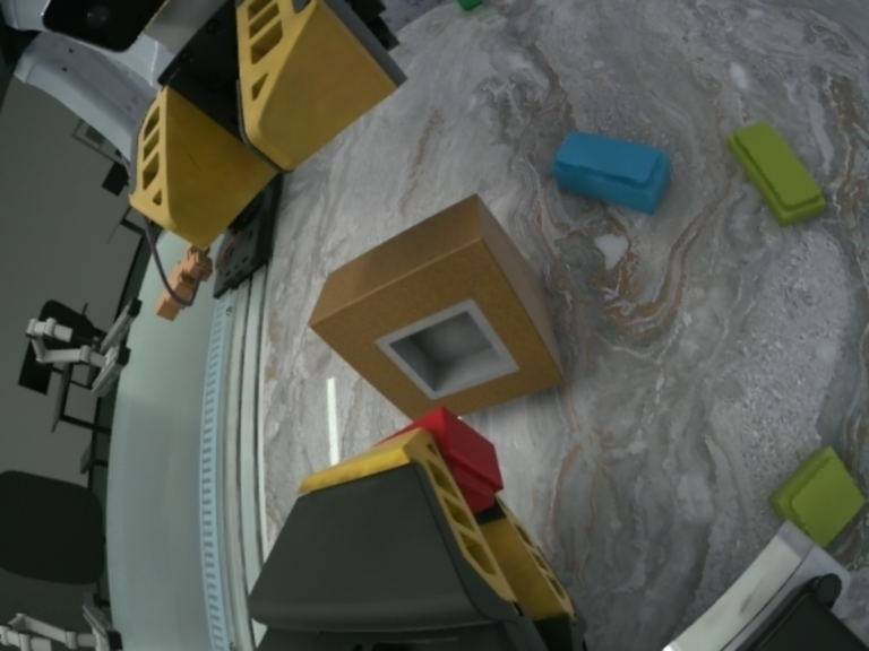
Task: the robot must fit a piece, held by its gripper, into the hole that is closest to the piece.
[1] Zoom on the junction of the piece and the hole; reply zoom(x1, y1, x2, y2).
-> zoom(360, 250, 600, 490)
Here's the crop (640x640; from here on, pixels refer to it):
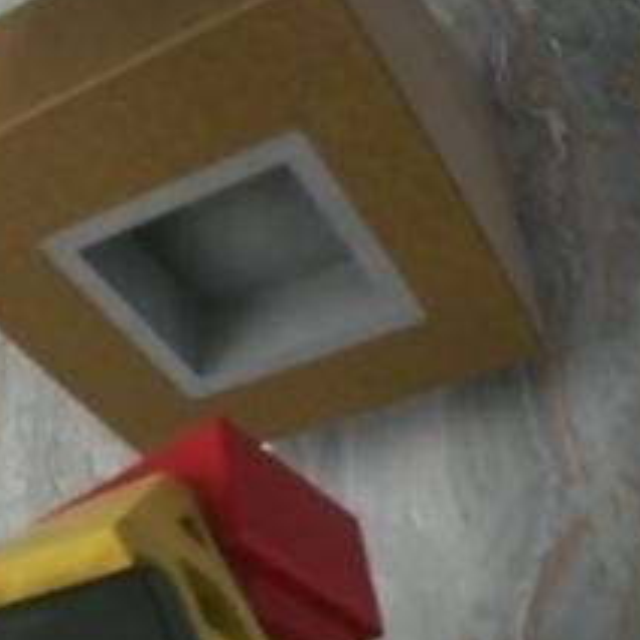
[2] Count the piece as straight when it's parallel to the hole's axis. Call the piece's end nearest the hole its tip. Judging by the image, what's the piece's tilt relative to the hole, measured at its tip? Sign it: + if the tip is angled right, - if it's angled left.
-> -7.4°
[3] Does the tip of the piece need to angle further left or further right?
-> Further right
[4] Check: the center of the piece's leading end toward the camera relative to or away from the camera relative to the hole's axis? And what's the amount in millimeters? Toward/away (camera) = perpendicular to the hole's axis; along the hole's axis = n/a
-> away, 8 mm
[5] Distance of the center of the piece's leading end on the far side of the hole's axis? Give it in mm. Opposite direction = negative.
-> 8
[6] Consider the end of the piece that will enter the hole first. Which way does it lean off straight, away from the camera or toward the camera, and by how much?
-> Away from the camera, 6.4°
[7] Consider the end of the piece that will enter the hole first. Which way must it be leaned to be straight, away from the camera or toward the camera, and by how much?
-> Toward the camera, 6.4°
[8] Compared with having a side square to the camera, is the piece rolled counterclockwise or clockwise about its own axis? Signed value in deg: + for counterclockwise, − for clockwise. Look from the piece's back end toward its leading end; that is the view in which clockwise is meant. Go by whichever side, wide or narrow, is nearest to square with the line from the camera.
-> 35.4
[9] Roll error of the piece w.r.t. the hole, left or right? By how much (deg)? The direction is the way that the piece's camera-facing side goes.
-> left, 7.0°
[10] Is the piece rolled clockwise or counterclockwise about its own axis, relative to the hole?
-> counterclockwise
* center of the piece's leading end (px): (200, 523)
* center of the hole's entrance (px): (238, 282)
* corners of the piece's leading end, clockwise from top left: (32, 521), (220, 412), (361, 520), (184, 609)
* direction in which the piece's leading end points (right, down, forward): [-0.08, -0.59, 0.81]
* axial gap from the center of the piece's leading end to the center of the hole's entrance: 38 mm
